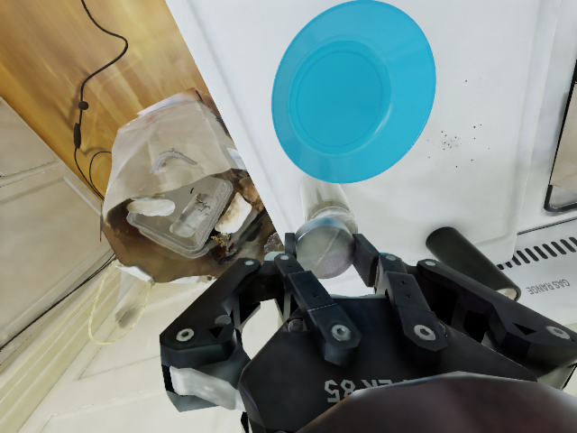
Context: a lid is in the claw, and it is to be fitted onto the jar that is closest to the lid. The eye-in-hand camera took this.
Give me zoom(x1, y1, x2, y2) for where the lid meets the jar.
zoom(240, 170, 370, 300)
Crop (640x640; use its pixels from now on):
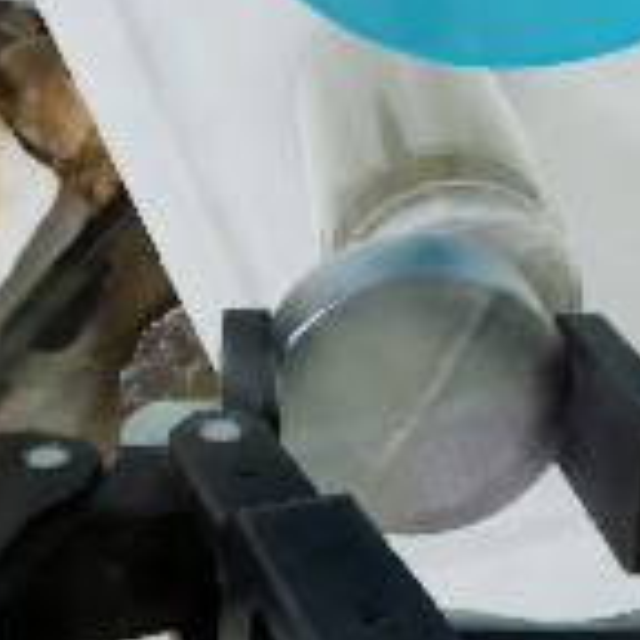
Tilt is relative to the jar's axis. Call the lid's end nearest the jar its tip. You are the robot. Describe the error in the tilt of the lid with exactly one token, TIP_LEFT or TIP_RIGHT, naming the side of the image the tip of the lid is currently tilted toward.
TIP_LEFT
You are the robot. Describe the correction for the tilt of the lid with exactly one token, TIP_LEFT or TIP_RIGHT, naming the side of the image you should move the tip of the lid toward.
TIP_RIGHT
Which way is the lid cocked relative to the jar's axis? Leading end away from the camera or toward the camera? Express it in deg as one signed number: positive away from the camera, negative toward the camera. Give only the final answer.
+8
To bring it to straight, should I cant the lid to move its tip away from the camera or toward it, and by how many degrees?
Tip toward the camera, 8°
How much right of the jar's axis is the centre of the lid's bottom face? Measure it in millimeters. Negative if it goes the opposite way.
-10.5
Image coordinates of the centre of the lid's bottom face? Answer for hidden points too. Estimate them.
(404, 363)
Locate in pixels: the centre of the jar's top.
(462, 318)
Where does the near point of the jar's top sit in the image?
(438, 217)
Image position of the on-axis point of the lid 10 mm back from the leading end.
(415, 398)
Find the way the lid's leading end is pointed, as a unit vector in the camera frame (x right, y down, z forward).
[-0.02, -0.38, 0.92]
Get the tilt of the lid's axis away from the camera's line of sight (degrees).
31°
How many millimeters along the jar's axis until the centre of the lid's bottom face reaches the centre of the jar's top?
7.8 mm
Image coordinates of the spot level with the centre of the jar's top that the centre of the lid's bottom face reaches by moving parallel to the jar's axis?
(397, 333)
